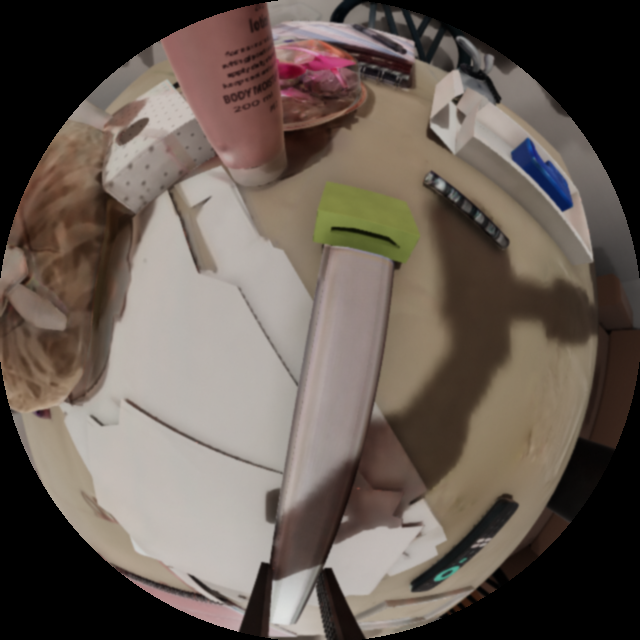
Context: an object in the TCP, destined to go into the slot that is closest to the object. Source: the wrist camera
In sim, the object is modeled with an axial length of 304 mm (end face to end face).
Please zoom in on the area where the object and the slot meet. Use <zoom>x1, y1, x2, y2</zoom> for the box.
<zoom>200, 160, 570, 530</zoom>
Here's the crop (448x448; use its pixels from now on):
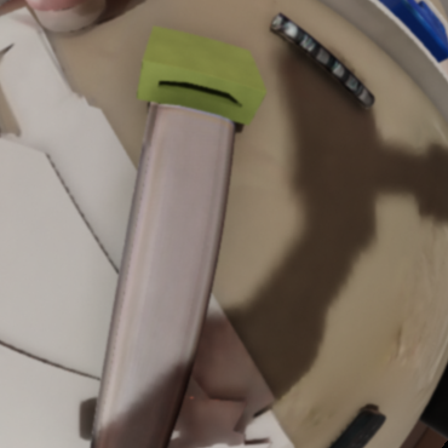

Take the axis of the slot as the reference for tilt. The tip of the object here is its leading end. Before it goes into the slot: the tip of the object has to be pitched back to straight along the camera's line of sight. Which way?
Away from the lens

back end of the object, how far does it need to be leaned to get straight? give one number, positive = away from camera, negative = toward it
-27.2°

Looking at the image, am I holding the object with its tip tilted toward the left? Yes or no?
No

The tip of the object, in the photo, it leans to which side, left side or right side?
right

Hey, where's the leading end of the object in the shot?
(195, 111)

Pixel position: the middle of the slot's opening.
(202, 91)

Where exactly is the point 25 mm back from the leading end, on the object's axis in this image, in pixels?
(184, 182)

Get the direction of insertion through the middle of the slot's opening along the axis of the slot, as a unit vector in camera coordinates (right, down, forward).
[0.13, -0.81, 0.57]

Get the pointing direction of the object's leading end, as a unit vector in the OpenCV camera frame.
[0.18, -0.98, 0.11]

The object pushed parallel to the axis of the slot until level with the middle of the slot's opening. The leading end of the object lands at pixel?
(194, 94)

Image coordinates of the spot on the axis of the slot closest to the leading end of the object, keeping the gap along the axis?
(203, 108)

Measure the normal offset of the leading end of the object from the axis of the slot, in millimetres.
3 mm
